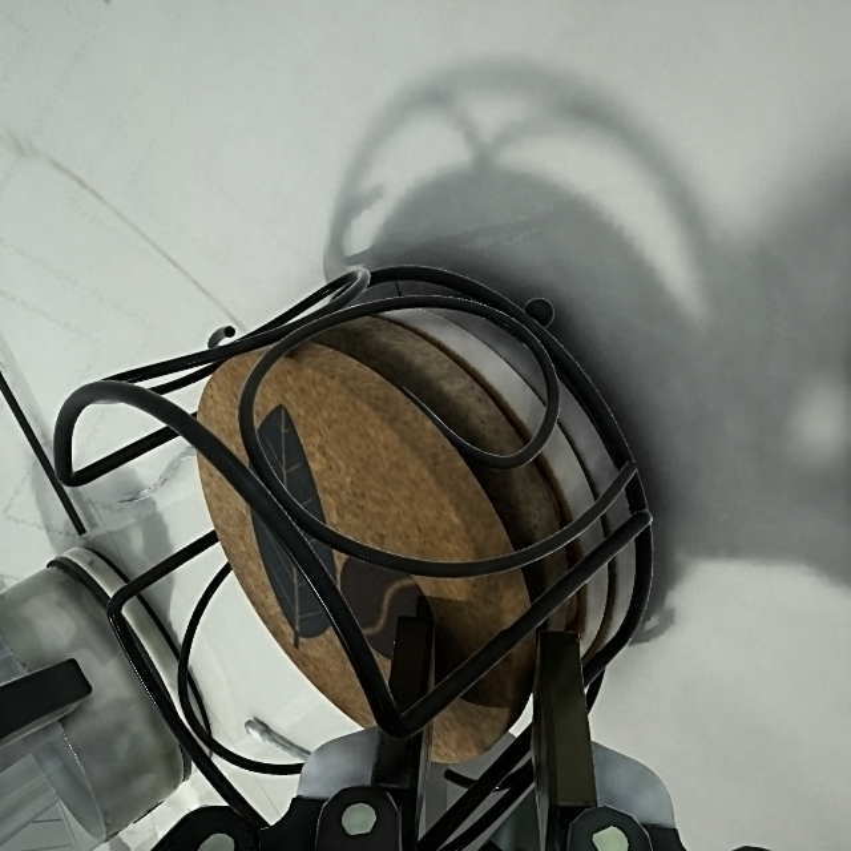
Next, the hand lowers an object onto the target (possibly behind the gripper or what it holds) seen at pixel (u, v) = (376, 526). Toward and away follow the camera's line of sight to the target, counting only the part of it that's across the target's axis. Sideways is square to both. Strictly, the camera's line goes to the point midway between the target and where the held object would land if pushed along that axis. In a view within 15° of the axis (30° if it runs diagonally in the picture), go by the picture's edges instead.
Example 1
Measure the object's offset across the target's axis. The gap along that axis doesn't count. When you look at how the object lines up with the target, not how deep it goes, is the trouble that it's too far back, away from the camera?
No
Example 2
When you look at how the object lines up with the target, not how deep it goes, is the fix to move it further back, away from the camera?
Yes
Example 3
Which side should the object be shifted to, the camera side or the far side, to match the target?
The far side, 5.8 mm.
